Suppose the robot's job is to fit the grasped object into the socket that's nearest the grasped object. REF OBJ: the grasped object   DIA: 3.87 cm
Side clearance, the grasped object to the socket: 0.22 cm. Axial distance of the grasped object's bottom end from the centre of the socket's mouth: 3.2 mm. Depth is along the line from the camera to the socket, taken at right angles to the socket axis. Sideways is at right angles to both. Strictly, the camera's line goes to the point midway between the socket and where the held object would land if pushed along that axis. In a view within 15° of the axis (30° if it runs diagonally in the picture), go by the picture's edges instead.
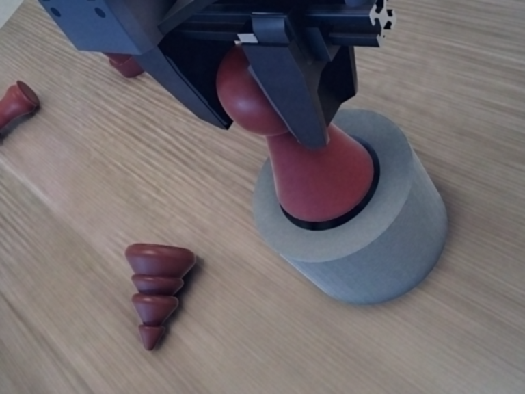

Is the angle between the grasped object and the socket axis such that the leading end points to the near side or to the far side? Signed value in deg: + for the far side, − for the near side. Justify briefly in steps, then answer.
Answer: Leading end at (325,181)
10 mm back along its center line: (317,165)
If it were straight, that would be at (314,168)
The difference has a component of 0.4 px to the far side
At about 2.03 px/mm, that's 0.4 / 2.03 = 0.2 mm
Its tail end leans asin(0.2 / 10) = 1° that way, so its leading end points to the near side
Answer: -1
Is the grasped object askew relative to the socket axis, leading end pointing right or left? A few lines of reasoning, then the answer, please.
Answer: Leading end at (325,181)
10 mm back along its center line: (317,165)
If it were straight, that would be at (314,168)
The difference has a component of 3.5 px right
At about 2.69 px/mm, that's 3.5 / 2.69 = 1.3 mm
Its tail end leans asin(1.3 / 10) = 7° that way, so its leading end points left
Answer: left
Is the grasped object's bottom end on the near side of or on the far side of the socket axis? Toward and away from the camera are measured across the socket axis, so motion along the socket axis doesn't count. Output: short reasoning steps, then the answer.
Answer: Leading end at (325,181), socket at (327,180)
Gap along the axis ≈ 3.2 mm
Pushed straight in, it lands at (329,185)
Its miss has a component of 4.6 px to the near side
Scale that way ≈ 1.99 px/mm
Offset = 4.6 / 1.99 = 2.3 mm
Answer: near side
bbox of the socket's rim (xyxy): [278, 133, 380, 230]
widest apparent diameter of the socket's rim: 111 px
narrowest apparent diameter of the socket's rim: 85 px
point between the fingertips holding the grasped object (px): (280,115)
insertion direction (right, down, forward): [0.49, 0.46, 0.74]
